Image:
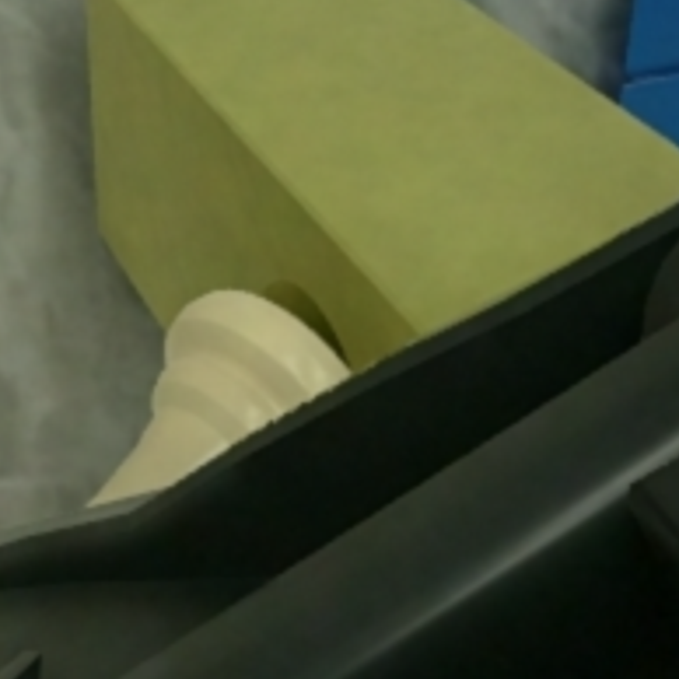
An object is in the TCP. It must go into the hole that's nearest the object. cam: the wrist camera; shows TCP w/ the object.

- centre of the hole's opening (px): (307, 406)
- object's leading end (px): (287, 391)
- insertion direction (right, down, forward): [0.89, -0.22, 0.41]
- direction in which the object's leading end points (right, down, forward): [0.64, -0.56, 0.52]
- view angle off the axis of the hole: 68 degrees
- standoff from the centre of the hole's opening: 6.4 mm
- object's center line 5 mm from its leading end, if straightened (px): (239, 405)
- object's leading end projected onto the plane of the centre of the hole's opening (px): (346, 374)
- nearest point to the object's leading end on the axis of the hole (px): (253, 422)
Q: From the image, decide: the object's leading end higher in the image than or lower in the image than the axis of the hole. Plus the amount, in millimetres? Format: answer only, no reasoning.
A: 1.9 mm higher
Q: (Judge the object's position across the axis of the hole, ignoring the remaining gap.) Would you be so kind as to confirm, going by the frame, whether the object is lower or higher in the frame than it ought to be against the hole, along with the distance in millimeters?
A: Higher, 1.9 mm
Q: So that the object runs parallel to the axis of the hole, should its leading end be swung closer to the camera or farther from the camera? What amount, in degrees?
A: 8 degrees closer
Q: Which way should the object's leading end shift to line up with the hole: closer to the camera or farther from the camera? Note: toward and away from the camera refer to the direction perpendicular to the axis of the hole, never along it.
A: farther
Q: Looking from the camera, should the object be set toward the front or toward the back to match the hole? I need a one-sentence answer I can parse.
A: It should be set toward the back.
